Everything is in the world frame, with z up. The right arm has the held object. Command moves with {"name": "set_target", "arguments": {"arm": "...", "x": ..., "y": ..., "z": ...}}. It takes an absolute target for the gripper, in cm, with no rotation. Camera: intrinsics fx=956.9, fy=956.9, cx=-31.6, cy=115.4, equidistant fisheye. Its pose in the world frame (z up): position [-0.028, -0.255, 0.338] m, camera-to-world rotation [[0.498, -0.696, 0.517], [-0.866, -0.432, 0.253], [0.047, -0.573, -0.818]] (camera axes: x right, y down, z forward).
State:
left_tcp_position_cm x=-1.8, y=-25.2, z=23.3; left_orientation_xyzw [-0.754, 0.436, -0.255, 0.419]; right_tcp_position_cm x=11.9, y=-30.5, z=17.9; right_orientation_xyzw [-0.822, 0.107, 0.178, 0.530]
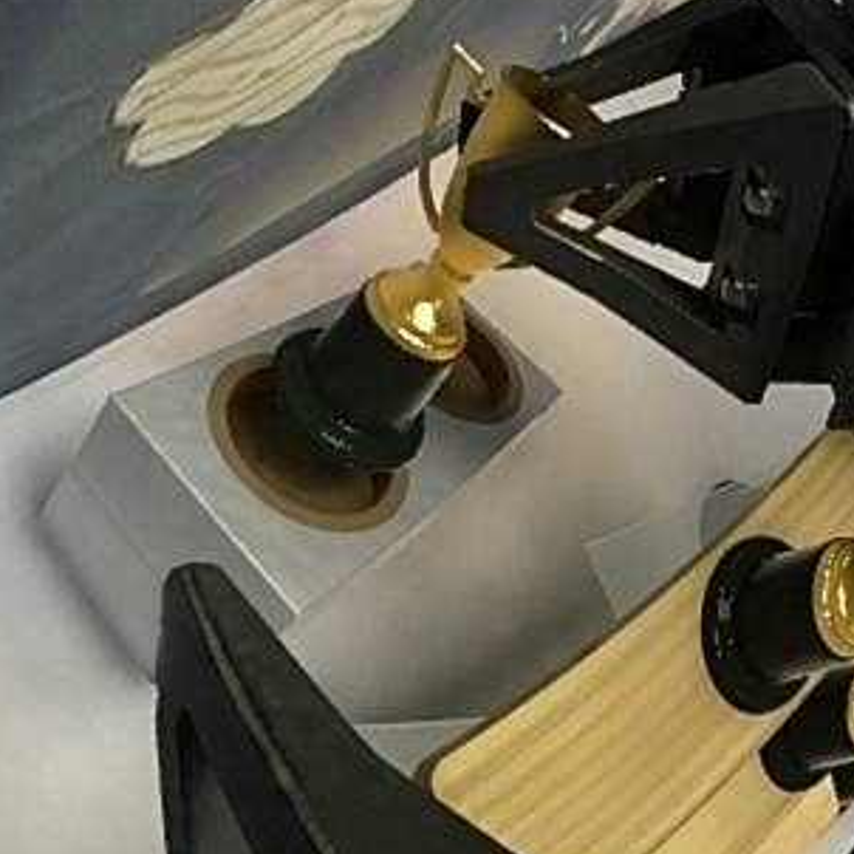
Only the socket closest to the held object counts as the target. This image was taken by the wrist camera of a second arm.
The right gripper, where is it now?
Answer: x=11.9, y=-30.5, z=17.9
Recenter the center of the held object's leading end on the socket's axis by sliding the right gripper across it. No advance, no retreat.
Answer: {"name": "set_target", "arguments": {"arm": "right", "x": 11.6, "y": -30.2, "z": 18.0}}
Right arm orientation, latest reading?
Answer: [-0.822, 0.107, 0.178, 0.530]
